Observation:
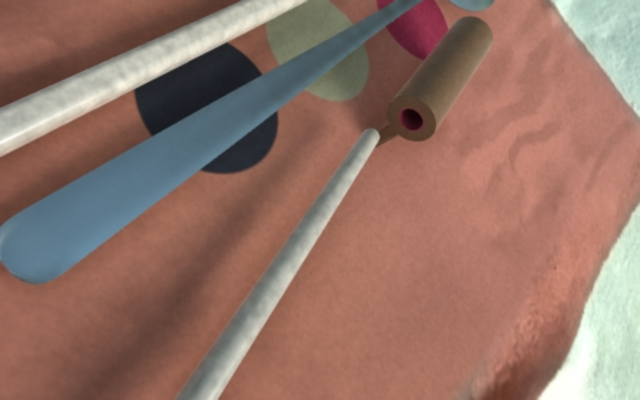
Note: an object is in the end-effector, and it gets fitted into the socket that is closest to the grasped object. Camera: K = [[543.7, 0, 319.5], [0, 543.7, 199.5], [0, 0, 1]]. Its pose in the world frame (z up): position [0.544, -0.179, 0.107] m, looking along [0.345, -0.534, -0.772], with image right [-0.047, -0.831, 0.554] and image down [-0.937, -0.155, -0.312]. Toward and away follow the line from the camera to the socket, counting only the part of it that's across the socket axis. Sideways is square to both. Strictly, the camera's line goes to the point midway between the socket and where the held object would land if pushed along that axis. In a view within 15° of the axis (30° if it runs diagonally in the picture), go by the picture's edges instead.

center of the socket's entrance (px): (411, 119)
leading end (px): (372, 133)
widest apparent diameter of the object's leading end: 18 px
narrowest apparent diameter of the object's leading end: 13 px
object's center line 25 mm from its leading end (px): (331, 195)
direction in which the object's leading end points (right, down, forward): [0.45, -0.66, 0.60]
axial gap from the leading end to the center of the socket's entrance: 0.0075 m
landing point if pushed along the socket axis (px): (384, 118)

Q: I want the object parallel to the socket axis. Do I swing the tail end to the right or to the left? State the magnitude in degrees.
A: 3° left

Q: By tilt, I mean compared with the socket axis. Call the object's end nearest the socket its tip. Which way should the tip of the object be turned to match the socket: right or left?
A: Right

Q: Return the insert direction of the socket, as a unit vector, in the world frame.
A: [0.77, -0.63, 0.00]

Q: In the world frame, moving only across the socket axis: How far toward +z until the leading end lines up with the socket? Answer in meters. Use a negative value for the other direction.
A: +0.0065

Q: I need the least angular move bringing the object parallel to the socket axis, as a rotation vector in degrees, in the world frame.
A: [0, -1, -3]

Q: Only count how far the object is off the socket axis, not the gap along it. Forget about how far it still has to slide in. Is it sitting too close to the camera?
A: No
